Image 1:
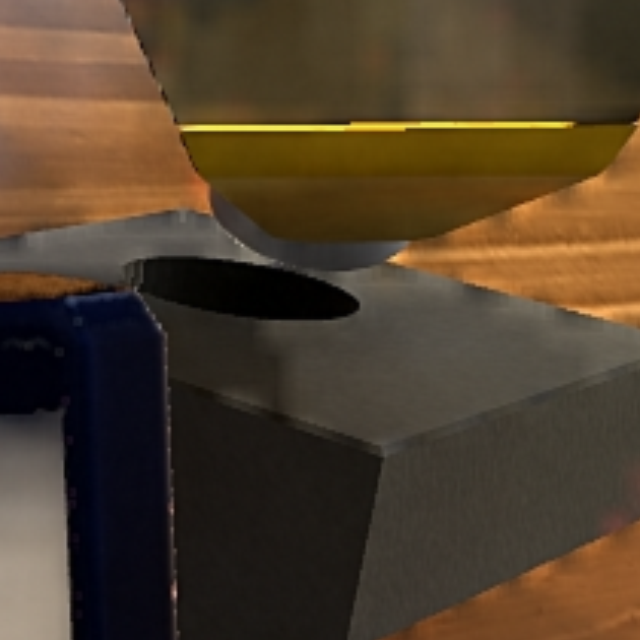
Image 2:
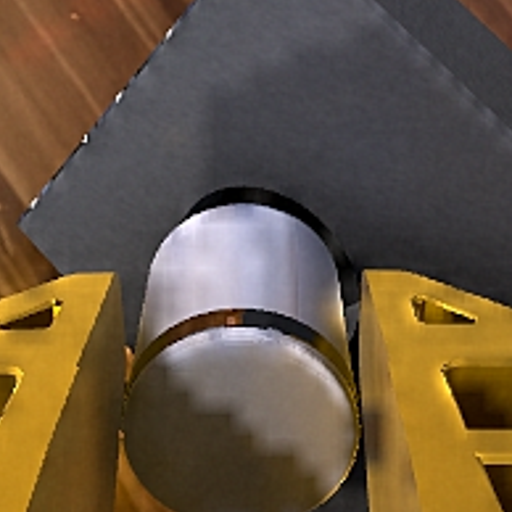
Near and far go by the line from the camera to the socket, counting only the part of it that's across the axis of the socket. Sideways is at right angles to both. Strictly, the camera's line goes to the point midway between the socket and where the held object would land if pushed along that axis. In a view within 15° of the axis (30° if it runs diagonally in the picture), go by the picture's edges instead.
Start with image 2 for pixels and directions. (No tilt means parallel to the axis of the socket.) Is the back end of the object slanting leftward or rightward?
It slants rightward.

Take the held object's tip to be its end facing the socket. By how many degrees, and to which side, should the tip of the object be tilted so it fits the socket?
22° to the right

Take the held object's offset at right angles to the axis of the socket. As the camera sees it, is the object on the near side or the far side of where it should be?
the near side

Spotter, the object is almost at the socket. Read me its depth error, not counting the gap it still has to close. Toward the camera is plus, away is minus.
+6 mm

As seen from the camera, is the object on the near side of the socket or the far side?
near
